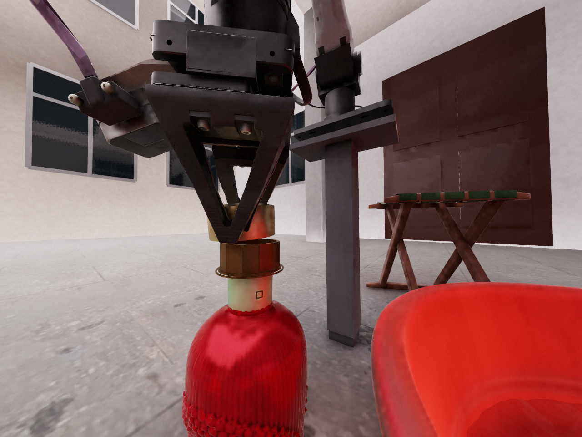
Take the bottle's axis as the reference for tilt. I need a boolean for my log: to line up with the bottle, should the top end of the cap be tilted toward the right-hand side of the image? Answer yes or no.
yes

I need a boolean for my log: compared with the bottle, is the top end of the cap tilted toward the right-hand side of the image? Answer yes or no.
no

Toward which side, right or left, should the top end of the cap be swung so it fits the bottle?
right

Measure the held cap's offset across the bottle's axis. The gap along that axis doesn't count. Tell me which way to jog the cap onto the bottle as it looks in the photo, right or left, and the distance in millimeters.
Right, 5.1 millimeters

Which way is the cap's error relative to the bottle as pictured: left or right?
Left

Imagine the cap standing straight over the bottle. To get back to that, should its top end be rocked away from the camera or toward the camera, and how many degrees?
Away from the camera, 3 degrees.

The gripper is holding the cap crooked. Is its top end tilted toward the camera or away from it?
toward

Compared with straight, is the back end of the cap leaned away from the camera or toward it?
Toward the camera
